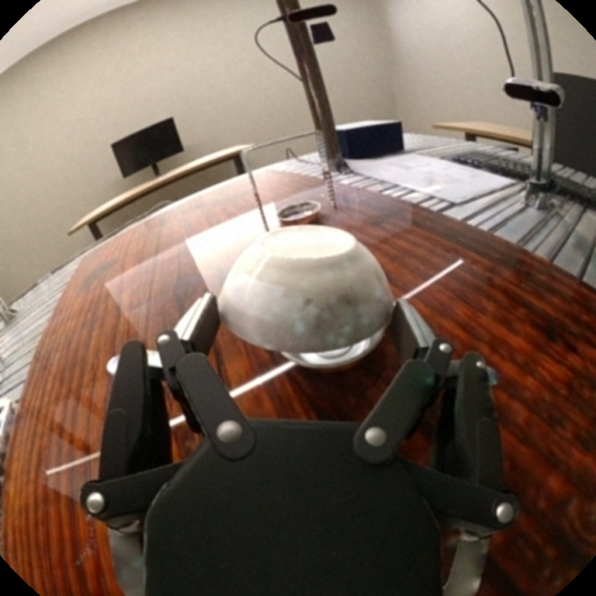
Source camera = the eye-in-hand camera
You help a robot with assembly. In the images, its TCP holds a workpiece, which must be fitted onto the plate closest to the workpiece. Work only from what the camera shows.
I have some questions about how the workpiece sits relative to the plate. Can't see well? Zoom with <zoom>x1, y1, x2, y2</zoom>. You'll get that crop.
<zoom>190, 200, 470, 480</zoom>
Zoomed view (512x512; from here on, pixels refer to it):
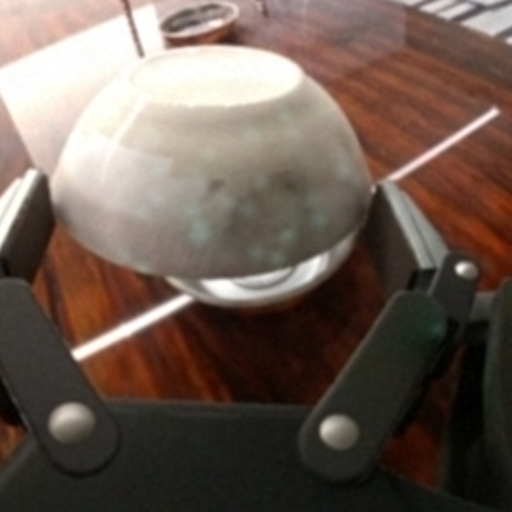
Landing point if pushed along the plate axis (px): (229,234)
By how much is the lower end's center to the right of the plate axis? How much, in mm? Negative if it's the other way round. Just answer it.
-9.1
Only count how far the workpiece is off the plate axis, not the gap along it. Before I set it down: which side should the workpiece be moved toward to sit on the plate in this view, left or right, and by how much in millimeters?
Right, 9.1 millimeters
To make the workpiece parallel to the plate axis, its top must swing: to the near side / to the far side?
Near side
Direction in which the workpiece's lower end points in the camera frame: [0.01, 0.85, 0.52]
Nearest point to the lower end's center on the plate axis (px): (238,152)
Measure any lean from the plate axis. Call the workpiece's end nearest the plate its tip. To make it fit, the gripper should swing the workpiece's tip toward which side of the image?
Right
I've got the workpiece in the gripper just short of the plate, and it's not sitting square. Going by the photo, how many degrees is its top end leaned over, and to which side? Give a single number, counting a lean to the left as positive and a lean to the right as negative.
-12°
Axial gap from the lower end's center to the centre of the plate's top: 29.3 mm
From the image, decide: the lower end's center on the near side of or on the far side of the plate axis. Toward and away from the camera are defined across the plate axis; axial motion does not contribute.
Near side
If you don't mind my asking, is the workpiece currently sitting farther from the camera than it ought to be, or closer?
closer
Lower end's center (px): (213,169)
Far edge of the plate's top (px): (235,155)
